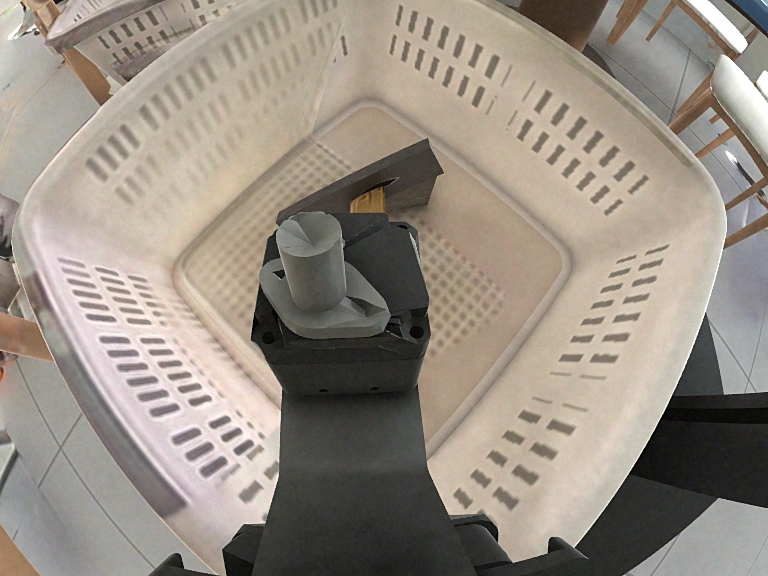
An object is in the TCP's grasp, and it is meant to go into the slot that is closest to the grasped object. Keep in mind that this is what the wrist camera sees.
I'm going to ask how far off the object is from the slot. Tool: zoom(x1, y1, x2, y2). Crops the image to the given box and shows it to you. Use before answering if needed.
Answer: zoom(320, 150, 420, 250)
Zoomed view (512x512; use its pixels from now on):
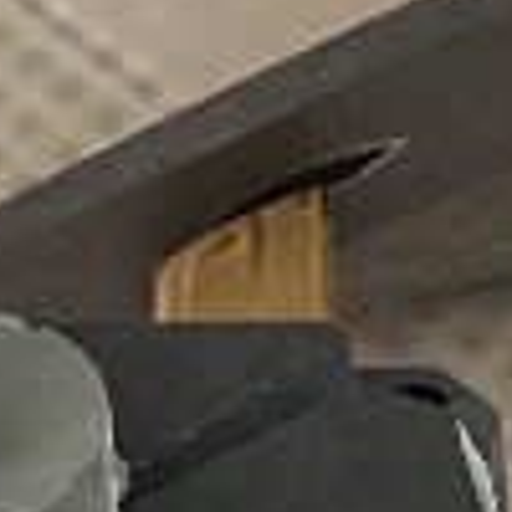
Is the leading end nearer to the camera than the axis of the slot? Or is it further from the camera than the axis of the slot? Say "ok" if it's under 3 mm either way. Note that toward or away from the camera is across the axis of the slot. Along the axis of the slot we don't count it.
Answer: Further
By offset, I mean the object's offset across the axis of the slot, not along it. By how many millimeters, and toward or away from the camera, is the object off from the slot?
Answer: 5.7 mm away from the camera.
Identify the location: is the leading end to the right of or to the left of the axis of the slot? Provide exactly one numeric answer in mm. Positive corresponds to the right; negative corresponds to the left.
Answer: -9.5
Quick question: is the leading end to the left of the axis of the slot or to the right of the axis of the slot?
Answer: Left
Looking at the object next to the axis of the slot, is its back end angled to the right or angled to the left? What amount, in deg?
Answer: Right, 0.5 deg
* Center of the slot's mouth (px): [298, 187]
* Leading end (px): [240, 225]
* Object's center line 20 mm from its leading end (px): [239, 298]
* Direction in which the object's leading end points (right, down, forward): [-0.03, -0.77, 0.64]
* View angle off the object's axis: 35.3 deg
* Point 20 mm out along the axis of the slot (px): [299, 263]
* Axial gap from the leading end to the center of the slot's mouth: 2.9 mm
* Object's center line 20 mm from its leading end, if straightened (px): [238, 302]
